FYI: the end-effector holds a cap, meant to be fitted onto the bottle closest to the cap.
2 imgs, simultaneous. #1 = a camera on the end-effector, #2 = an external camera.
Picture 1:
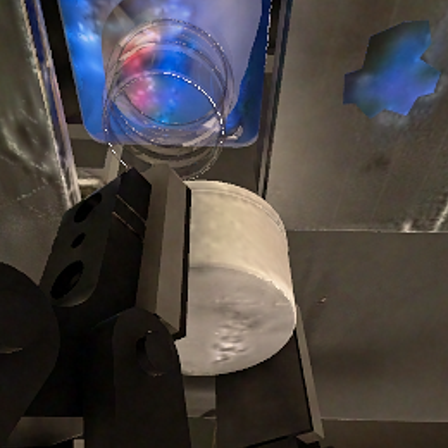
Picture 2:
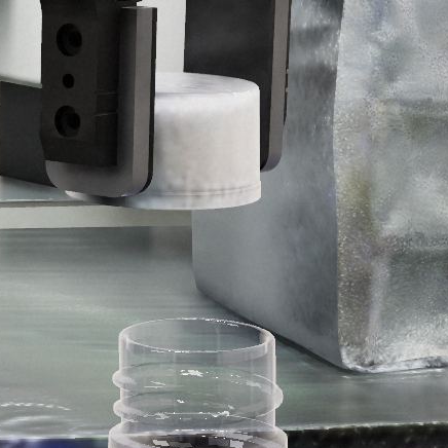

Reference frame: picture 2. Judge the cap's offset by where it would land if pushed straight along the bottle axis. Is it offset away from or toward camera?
Toward
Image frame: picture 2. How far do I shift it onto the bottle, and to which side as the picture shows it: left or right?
8 mm to the right
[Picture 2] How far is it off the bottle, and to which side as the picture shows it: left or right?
8 mm to the left
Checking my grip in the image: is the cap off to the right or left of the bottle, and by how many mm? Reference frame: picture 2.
Left, 8 mm
